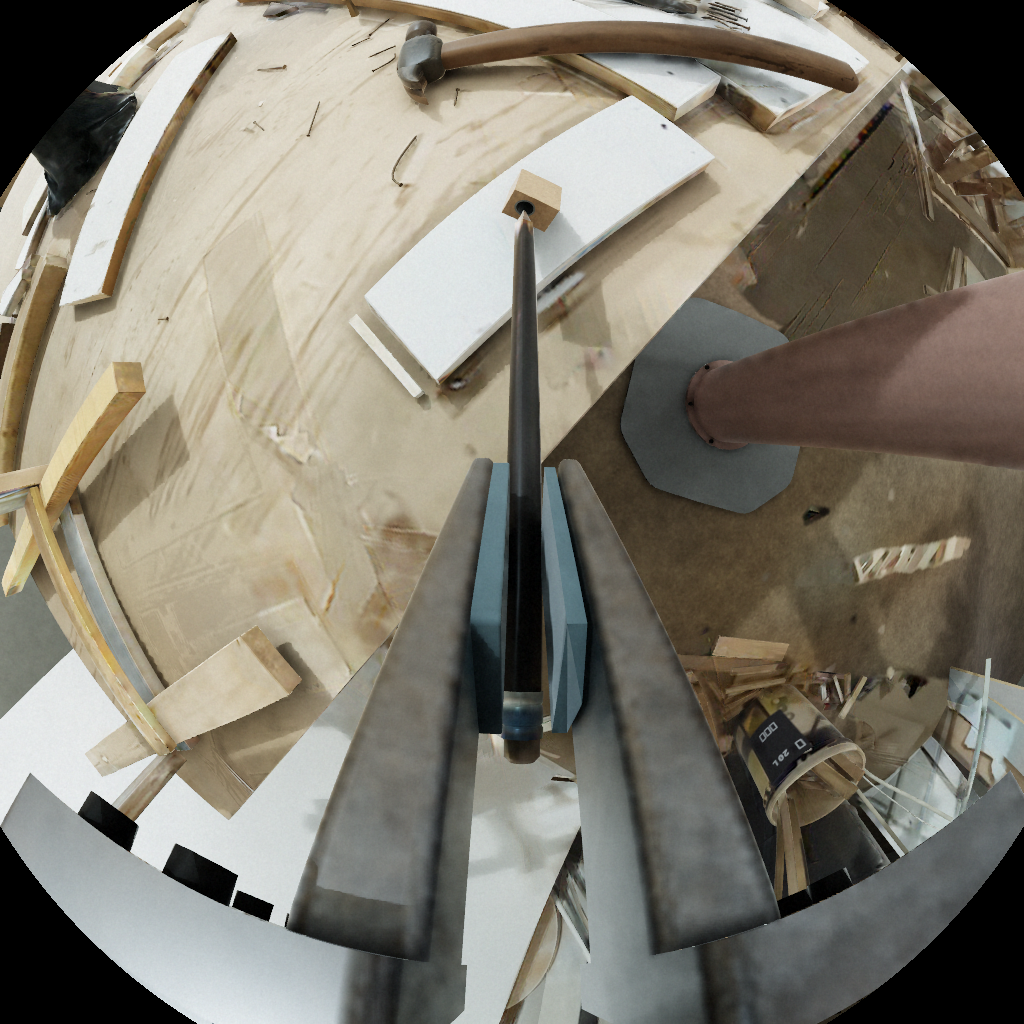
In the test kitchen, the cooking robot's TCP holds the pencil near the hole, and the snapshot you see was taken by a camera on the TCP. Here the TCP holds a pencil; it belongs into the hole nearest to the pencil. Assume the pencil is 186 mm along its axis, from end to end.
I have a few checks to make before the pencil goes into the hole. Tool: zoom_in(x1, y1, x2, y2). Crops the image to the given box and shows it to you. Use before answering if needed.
zoom_in(460, 170, 560, 270)
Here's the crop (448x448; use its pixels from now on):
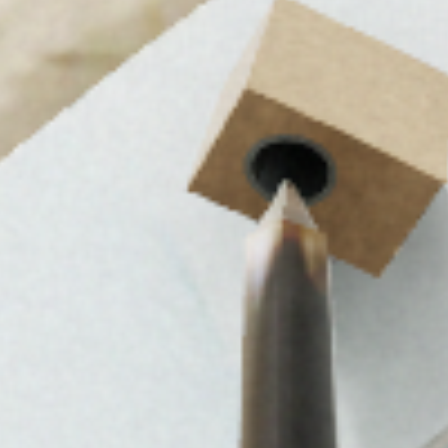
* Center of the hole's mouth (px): (290, 171)
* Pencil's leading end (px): (288, 183)
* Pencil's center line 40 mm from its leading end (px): (288, 392)
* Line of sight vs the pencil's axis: 25°
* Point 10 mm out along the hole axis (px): (278, 214)
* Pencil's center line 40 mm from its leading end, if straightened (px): (235, 391)
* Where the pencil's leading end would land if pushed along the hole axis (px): (289, 178)

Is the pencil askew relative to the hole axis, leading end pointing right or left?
Left

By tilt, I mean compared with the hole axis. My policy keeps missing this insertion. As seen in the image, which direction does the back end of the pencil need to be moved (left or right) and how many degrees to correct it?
Left, 6 degrees

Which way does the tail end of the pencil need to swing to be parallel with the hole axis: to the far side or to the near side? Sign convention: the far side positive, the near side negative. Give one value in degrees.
+1
